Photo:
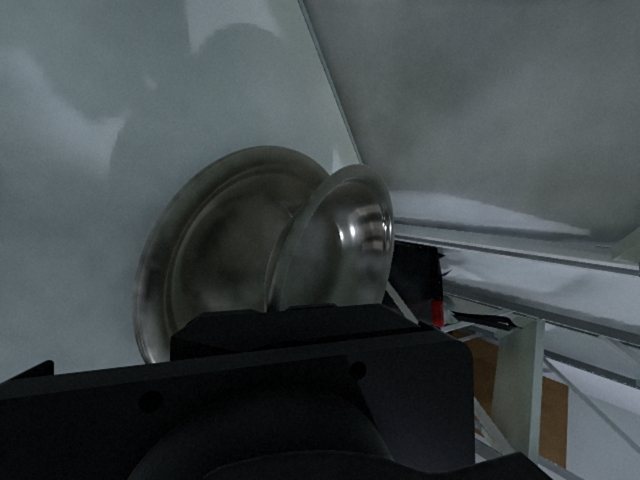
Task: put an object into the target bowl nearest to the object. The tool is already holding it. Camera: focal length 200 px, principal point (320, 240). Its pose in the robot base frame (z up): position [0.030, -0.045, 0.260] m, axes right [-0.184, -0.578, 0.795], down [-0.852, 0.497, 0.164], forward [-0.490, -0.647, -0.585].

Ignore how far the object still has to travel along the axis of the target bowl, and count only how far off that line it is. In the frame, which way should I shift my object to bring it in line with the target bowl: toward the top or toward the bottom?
bottom
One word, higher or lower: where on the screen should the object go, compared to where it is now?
lower
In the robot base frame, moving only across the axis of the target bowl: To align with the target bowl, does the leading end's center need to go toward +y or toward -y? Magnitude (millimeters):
+y, 27.6 mm
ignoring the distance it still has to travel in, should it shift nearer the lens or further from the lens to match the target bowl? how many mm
nearer the lens, 24.1 mm
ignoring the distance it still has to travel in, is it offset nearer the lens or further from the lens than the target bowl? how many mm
further from the lens, 24.1 mm
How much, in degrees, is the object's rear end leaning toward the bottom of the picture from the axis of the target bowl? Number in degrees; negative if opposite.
1
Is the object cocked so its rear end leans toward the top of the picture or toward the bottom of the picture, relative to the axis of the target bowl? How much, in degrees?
down, 1°
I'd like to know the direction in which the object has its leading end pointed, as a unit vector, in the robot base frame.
[0.01, -0.01, -1.00]
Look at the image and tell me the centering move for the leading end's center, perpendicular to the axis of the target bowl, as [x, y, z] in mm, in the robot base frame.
[8.0, 27.6, 0.0]
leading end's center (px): (312, 266)
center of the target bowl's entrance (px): (290, 273)
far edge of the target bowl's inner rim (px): (338, 287)
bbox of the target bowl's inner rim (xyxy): [156, 159, 345, 389]
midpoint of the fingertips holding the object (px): (275, 325)
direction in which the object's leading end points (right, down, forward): [-0.79, -0.17, 0.59]
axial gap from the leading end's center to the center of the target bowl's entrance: 6.4 mm
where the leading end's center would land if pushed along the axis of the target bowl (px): (308, 264)
